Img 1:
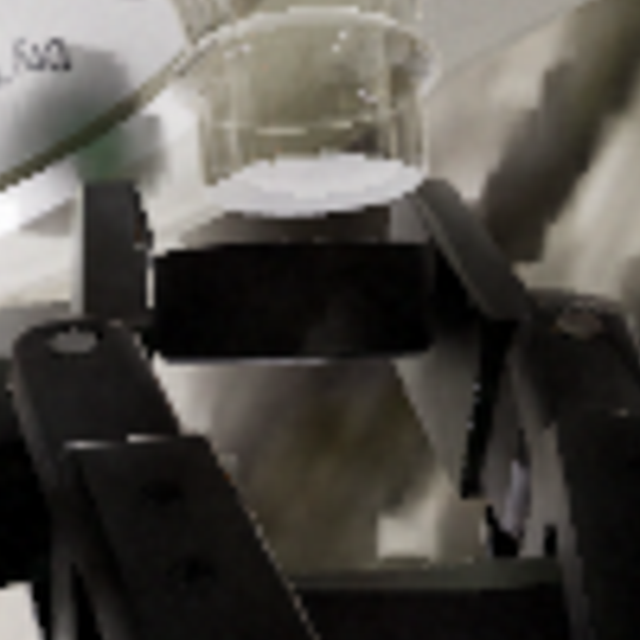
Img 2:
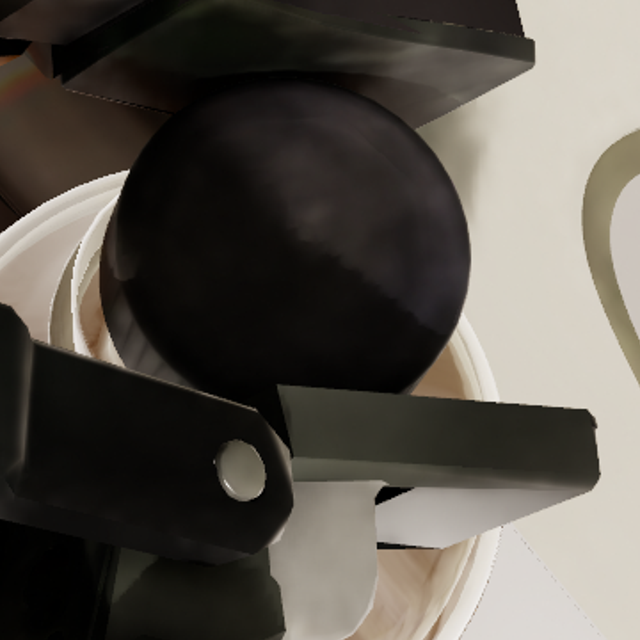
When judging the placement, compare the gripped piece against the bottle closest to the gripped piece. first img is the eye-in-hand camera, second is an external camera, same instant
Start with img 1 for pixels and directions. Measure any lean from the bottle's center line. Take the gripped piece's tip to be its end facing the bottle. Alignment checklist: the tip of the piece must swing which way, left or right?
left
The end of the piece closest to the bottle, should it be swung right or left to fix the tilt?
It should be swung left.
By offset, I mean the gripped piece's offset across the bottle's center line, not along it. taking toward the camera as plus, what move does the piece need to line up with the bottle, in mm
+4.6 mm
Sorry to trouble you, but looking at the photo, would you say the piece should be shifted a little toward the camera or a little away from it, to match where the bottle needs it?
toward
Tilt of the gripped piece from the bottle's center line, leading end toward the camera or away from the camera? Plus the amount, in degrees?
7° toward
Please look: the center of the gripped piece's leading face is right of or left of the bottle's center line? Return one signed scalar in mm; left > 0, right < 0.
+3.1
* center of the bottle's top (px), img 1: [315, 188]
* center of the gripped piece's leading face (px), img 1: [290, 252]
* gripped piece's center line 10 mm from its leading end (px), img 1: [293, 345]
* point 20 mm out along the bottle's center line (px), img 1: [329, 376]
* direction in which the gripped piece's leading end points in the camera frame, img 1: [-0.02, -0.99, 0.17]
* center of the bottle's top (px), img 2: [209, 287]
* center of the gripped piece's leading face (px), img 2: [273, 284]
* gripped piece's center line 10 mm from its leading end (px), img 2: [294, 247]
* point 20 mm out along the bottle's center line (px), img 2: [214, 210]
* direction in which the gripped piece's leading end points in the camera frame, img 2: [-0.16, 0.24, 0.96]
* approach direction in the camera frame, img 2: [-0.03, 0.25, 0.97]
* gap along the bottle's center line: 5.8 mm
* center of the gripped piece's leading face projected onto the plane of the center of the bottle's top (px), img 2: [270, 304]
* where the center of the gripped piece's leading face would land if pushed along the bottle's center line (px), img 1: [286, 201]
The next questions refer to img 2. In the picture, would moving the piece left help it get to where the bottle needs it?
Yes
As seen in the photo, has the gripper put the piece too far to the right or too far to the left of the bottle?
It has put it too far to the right.
